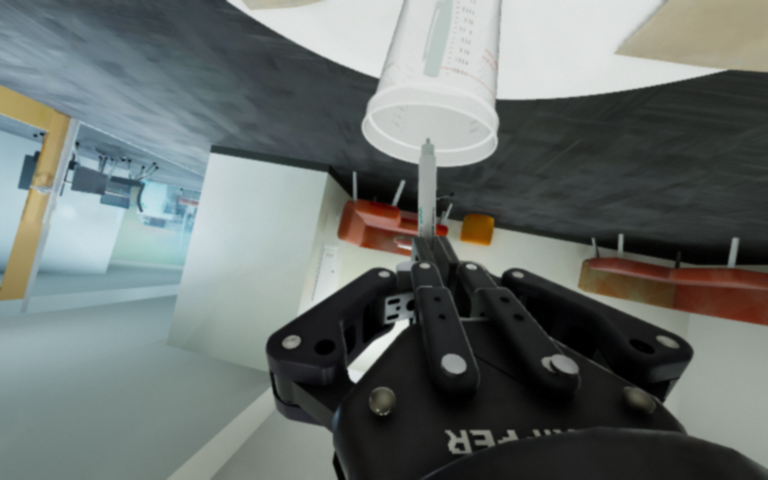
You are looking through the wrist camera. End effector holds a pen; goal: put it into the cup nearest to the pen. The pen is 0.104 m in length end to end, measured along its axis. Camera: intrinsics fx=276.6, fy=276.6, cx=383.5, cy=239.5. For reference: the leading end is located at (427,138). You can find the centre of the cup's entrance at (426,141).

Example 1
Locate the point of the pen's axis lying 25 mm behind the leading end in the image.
(427,172)
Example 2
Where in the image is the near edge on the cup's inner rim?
(433,106)
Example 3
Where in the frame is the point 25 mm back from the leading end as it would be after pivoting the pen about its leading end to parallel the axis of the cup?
(421,173)
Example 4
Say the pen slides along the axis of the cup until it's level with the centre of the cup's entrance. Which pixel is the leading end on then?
(428,137)
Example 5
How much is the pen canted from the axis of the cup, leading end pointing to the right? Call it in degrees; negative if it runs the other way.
-9
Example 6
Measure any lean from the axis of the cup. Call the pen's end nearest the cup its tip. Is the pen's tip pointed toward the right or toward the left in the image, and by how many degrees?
Toward the left, 9°
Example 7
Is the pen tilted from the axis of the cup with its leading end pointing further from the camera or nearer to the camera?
further
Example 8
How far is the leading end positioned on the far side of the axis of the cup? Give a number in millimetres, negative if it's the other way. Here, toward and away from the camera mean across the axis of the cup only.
-7.4
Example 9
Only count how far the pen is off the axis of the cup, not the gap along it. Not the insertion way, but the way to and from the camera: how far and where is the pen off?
7.4 mm too close to the camera
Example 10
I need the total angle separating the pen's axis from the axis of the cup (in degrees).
11 degrees
